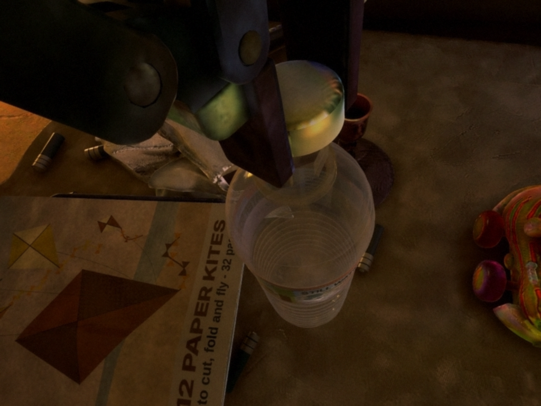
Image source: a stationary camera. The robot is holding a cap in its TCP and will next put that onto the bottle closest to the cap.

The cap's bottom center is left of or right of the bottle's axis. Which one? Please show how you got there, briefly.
Bottom at [294, 119], bottle at [290, 143]
Gap along the axis ≈ 7.7 mm
Pushed straight on, it lands at [296, 136]
Its miss has a component of 6.2 px right
Scale that way ≈ 3.13 px/mm
Offset = 6.2 / 3.13 = 2.0 mm
Answer: Right
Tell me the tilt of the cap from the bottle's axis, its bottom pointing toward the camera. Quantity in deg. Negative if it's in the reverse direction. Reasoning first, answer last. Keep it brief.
If it were straight, the cap would be seen about 44° from end-on
It's seen about 47° from end-on
Its back end leans 47 - 44 = 3° away from the camera, so its bottom points toward the camera
Answer: 3
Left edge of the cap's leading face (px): [247, 127]
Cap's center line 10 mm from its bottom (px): [290, 92]
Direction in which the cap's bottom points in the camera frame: [0.18, 0.52, 0.83]
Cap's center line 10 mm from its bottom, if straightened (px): [292, 93]
